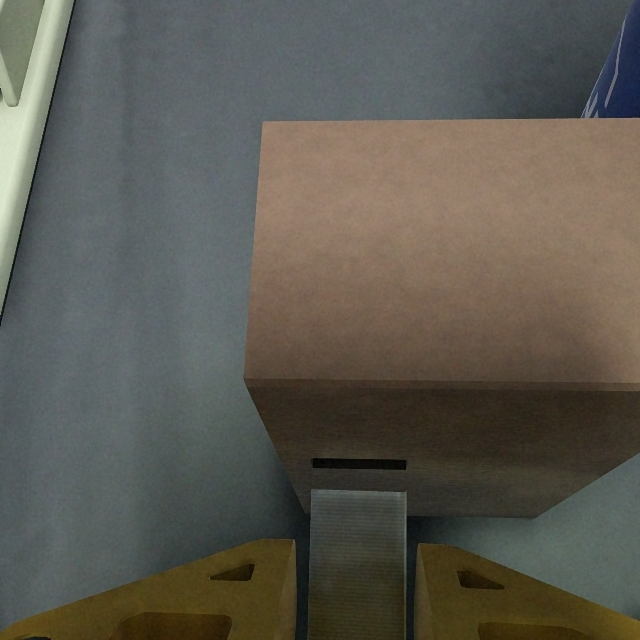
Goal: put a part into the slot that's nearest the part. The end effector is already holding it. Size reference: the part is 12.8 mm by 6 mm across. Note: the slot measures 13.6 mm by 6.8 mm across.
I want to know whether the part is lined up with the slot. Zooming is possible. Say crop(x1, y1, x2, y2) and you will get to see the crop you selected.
crop(230, 370, 500, 640)
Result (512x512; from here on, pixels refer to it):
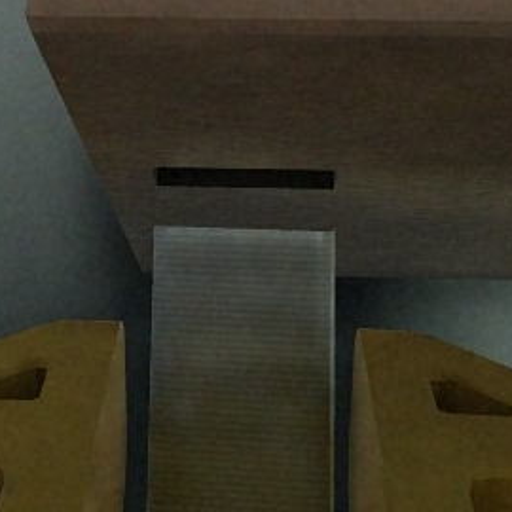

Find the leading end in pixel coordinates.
[245, 227]

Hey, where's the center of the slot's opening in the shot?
[245, 178]

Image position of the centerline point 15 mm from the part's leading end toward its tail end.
[242, 443]

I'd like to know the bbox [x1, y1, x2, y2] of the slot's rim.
[151, 166, 339, 189]

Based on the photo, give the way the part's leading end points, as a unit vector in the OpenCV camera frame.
[0.03, -0.98, 0.20]

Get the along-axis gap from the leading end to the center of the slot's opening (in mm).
3.5 mm

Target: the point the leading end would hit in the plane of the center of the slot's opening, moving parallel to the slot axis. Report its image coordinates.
[245, 179]

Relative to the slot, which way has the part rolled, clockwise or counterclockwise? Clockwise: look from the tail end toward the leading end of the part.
counterclockwise

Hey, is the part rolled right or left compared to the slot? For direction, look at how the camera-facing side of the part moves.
left

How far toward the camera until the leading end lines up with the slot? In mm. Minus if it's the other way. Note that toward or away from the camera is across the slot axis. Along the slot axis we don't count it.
+0.5

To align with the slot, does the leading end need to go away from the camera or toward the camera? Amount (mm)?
toward, 0.5 mm

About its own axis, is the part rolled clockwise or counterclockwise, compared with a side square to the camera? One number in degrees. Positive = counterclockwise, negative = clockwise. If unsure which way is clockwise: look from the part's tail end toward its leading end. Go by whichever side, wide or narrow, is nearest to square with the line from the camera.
+6.6

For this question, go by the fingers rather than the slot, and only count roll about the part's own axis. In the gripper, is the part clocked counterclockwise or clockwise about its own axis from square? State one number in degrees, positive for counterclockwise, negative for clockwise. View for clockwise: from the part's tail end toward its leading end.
+6.9

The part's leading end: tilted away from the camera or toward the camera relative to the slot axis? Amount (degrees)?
toward, 12.2 degrees
